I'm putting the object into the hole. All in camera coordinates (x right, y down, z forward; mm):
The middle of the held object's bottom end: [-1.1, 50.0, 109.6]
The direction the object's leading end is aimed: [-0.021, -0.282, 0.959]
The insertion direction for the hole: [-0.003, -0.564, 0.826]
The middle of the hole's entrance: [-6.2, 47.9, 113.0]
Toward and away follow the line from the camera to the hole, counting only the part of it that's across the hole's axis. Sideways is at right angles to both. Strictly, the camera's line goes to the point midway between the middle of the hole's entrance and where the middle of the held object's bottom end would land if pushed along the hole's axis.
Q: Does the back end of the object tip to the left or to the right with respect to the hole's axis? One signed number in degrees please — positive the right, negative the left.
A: +0.4

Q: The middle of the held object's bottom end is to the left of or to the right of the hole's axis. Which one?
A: right

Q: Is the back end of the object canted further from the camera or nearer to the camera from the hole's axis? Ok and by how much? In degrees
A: nearer, 18.0°

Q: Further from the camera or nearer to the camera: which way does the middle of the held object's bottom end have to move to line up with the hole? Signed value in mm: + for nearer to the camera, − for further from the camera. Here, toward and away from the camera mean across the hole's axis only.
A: -0.3
